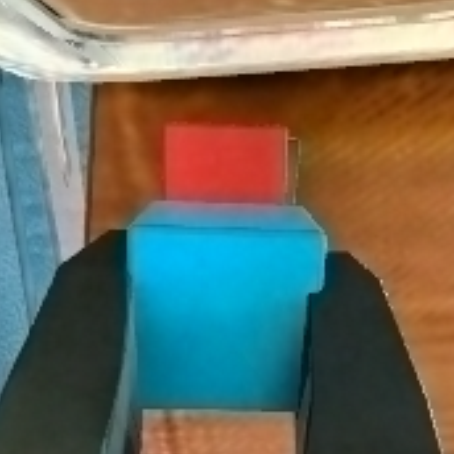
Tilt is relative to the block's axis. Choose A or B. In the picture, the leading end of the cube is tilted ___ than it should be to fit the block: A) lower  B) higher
B
